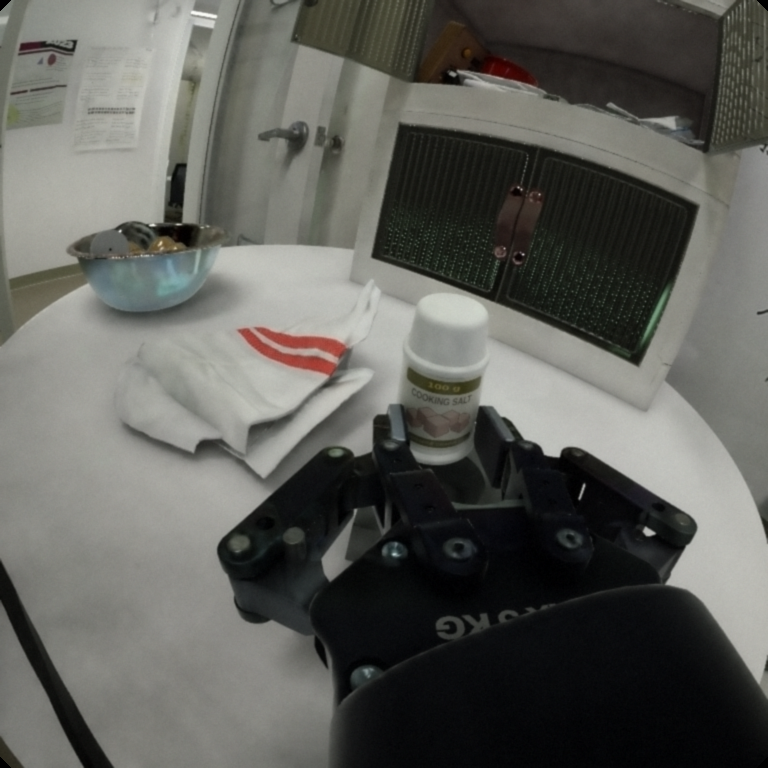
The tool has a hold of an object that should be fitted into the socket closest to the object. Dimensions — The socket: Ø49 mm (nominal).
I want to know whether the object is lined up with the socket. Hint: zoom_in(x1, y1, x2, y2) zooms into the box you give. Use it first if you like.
zoom_in(260, 280, 570, 590)
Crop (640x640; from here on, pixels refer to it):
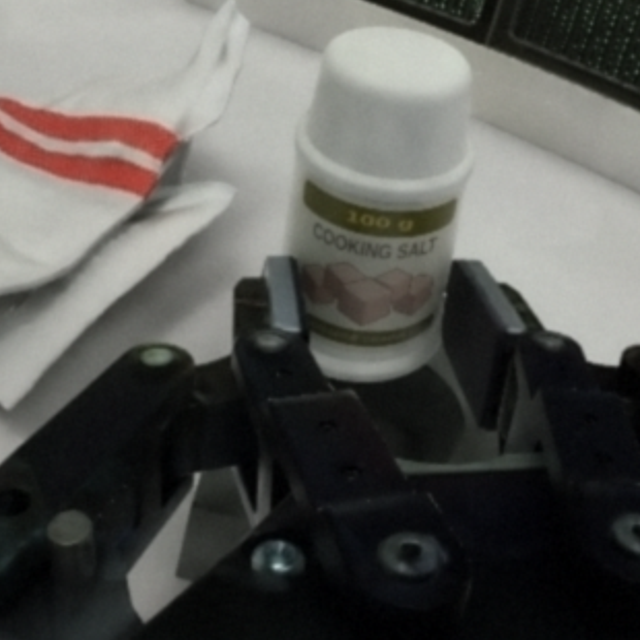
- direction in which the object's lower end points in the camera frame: [-0.04, 0.80, 0.60]

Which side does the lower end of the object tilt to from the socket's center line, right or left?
right

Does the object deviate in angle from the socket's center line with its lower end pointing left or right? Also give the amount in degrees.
right, 6 degrees
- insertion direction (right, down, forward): [-0.19, 0.84, 0.51]
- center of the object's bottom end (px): [355, 314]
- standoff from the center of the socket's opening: 18.3 mm
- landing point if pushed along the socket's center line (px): [336, 368]
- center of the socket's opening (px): [374, 402]

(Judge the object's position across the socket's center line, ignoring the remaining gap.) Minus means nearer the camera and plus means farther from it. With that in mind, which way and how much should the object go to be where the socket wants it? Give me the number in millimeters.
-7.3 mm

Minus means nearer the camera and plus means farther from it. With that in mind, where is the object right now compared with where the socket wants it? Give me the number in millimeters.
+7.3 mm

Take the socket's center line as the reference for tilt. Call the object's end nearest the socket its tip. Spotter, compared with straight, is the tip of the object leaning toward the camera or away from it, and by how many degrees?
Away from the camera, 9°

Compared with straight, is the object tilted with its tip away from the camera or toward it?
It's tilted with its tip away from the camera.
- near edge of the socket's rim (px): [350, 469]
